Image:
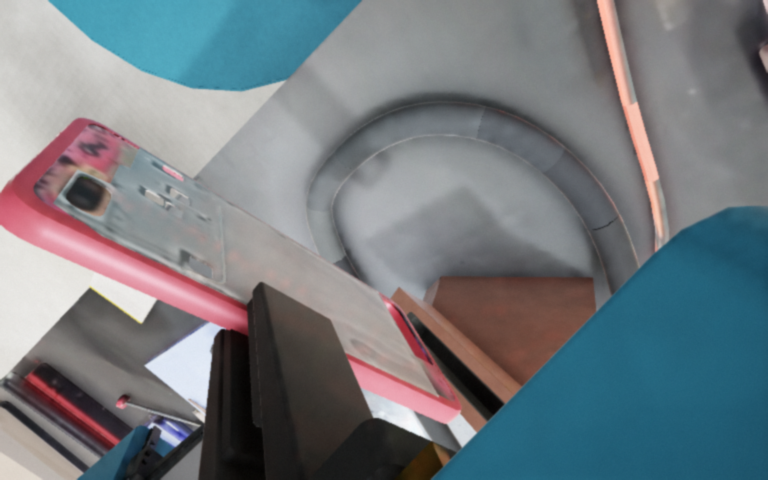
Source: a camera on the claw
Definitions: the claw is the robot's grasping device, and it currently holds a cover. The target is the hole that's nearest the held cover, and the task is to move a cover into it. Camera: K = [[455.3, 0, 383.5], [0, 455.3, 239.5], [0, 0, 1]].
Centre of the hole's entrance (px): [448, 363]
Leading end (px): [424, 357]
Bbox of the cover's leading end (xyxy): [394, 309, 465, 420]
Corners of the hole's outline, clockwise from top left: [414, 315], [507, 407], [493, 426], [403, 330]
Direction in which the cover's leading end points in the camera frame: [0.69, 0.49, 0.53]
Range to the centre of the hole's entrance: 22.9 cm
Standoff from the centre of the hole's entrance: 26 mm
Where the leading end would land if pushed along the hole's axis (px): [459, 374]

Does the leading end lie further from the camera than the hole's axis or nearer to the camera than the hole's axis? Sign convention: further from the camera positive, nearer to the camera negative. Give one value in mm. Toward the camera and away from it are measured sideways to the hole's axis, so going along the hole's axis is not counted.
-9

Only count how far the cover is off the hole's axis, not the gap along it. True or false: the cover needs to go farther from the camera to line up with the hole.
True

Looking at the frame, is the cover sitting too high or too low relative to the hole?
Too low

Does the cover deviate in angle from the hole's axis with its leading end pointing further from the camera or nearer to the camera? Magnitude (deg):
Nearer, 4 degrees

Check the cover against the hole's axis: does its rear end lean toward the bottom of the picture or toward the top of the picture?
Up

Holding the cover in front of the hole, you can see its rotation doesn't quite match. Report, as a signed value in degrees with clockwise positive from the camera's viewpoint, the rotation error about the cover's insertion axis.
+8 degrees

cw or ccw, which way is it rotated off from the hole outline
cw
